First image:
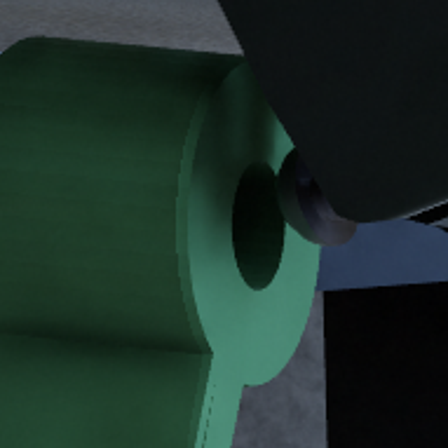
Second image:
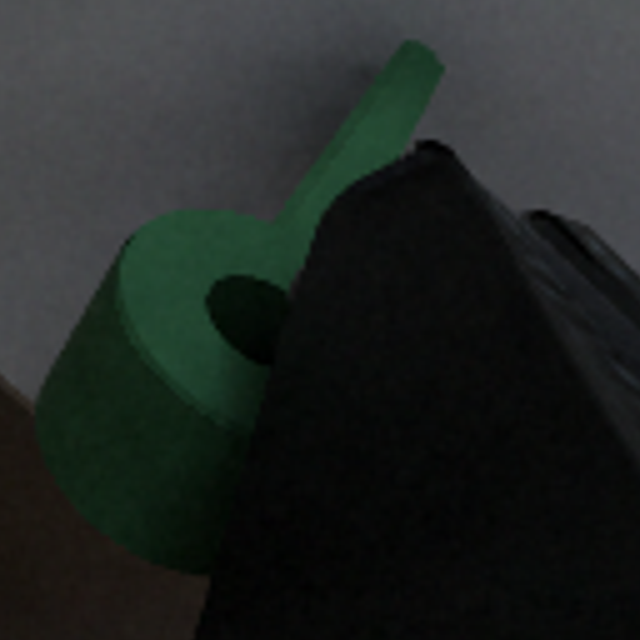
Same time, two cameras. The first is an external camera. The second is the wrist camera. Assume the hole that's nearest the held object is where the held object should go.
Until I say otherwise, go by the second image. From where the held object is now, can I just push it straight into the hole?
No. Swing the held object's back end 18° left and 6° away from the camera, pivoting on its leading end. Move the held object 2.5 mm left and 0.9 mm away from the camera. Then guide it straight in.
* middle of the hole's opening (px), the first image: [259, 225]
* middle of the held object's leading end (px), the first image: [297, 198]
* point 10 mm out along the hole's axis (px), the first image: [414, 241]
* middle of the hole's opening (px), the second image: [262, 321]
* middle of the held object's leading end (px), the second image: [314, 317]
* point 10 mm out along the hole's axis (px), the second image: [334, 213]
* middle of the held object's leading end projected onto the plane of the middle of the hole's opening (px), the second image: [290, 351]
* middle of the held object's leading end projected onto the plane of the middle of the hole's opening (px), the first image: [246, 193]
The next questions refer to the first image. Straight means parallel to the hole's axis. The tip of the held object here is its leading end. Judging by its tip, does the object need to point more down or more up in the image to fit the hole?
up
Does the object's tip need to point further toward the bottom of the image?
No
